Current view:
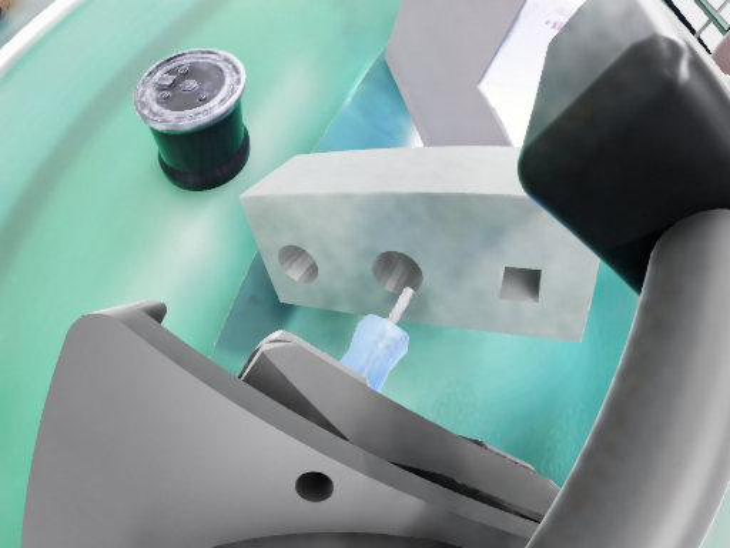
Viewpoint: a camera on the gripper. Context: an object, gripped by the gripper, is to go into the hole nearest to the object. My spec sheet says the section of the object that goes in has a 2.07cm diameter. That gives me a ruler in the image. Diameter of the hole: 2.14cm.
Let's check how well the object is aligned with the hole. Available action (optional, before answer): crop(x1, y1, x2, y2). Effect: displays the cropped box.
crop(330, 210, 520, 400)
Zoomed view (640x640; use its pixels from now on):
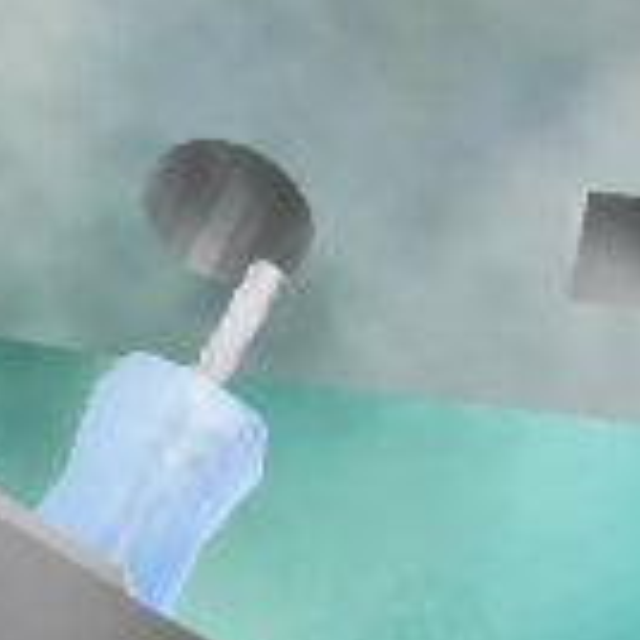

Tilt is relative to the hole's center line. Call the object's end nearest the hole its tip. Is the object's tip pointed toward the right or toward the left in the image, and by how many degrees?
Toward the right, 2°

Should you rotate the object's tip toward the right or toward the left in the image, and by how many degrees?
Toward the left, 2°

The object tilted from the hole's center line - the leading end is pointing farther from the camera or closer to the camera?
Closer

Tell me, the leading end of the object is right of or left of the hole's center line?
Right

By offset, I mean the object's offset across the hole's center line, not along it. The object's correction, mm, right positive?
-7.2 mm

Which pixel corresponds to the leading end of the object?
(269, 269)

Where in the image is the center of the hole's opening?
(226, 215)

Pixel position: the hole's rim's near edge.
(257, 151)

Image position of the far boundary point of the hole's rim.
(198, 273)

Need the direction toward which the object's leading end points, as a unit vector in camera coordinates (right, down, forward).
[0.50, -0.83, 0.25]

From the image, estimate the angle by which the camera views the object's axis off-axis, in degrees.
74 degrees

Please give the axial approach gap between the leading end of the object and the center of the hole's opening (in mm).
6.4 mm

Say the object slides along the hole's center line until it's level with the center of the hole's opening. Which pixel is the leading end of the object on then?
(285, 235)
